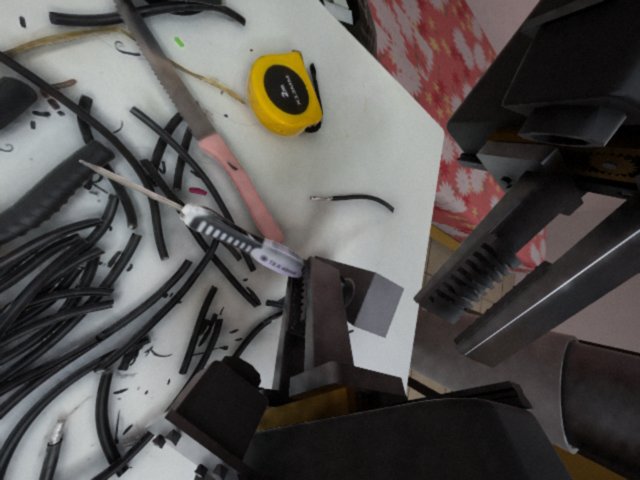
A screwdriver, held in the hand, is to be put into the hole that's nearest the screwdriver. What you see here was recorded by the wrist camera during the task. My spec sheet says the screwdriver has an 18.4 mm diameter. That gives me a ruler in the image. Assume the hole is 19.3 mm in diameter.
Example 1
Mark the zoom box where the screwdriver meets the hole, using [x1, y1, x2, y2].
[240, 200, 380, 340]
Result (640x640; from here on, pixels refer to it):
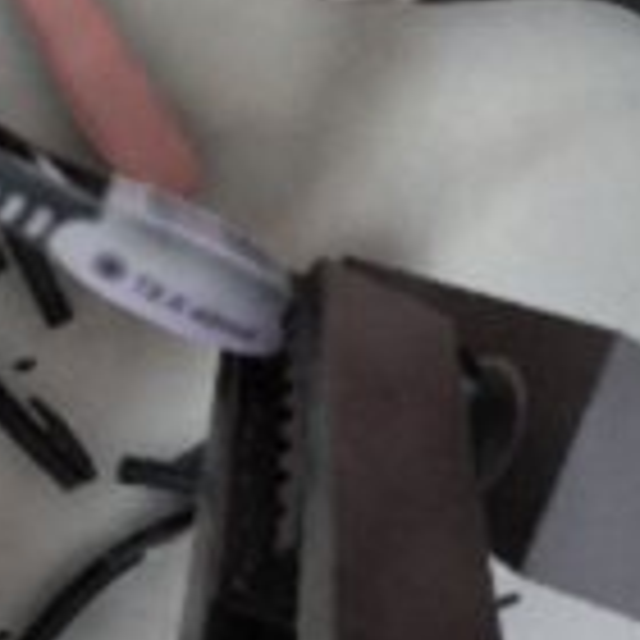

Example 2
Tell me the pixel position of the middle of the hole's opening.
(472, 425)

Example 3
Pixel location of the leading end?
(445, 399)

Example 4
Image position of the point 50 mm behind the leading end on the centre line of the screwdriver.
(161, 259)

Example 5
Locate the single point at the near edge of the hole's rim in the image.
(510, 443)

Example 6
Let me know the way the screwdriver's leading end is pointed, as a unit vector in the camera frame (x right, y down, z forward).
[0.78, 0.46, 0.42]

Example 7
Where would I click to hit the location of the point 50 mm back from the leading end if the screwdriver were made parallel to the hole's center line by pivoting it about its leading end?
(159, 267)

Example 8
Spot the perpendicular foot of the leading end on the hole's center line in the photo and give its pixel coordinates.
(446, 413)

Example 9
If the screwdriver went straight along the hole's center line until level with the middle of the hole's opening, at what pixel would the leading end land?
(470, 411)

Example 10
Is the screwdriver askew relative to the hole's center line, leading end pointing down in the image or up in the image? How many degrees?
down, 1°

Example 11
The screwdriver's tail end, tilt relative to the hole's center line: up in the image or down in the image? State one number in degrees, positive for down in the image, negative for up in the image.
-1

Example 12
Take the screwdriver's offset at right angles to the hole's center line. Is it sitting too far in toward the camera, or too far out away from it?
Too far out away from it

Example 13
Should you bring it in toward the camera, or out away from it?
In toward the camera
